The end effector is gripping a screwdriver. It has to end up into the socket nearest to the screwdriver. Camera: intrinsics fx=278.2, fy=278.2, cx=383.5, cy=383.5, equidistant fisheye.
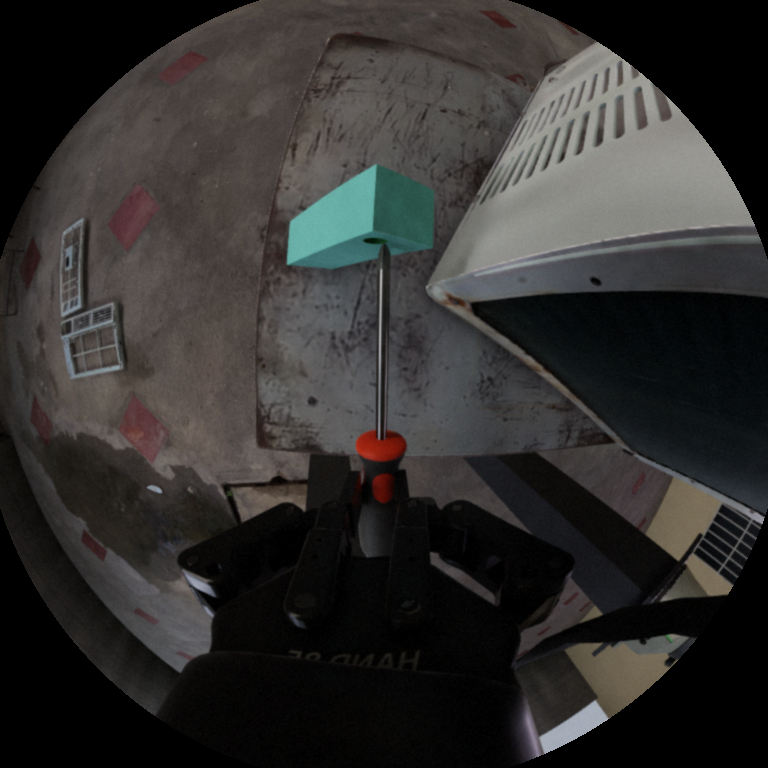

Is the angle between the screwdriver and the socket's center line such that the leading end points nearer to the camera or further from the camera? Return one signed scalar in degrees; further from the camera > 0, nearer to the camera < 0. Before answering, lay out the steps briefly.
If it were straight, the screwdriver would be seen about 75° from end-on
It's seen about 81° from end-on
Its back end leans 81 - 75 = 6° further from the camera, so its leading end points nearer to the camera
Final answer: -6
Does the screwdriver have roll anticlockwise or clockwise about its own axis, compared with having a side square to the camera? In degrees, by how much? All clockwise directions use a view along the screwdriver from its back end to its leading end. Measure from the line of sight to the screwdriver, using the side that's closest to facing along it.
Hard to tell from this view: probably between 42° clockwise and 7° clockwise. A closer look or another angle would help.
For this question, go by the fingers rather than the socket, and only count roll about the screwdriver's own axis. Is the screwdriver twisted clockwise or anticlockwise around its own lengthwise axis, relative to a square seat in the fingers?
clockwise
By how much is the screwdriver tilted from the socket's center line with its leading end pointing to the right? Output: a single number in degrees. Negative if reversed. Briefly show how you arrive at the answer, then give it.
Leading end at (384, 243)
50 mm back along its center line: (382, 351)
If it were straight, that would be at (379, 353)
The difference has a component of 3.3 px to the right
At about 2.17 px/mm, that's 3.3 / 2.17 = 1.5 mm
Its back end leans asin(1.5 / 50) = 2° that way, so its leading end points to the left
Final answer: -2
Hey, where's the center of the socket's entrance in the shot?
(375, 241)
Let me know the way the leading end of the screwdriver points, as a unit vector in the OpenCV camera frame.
[0.02, -0.94, -0.35]
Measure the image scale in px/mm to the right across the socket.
2.3
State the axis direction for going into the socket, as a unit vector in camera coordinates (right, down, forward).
[0.04, -0.97, -0.24]
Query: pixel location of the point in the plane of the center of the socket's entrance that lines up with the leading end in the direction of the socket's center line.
(384, 241)
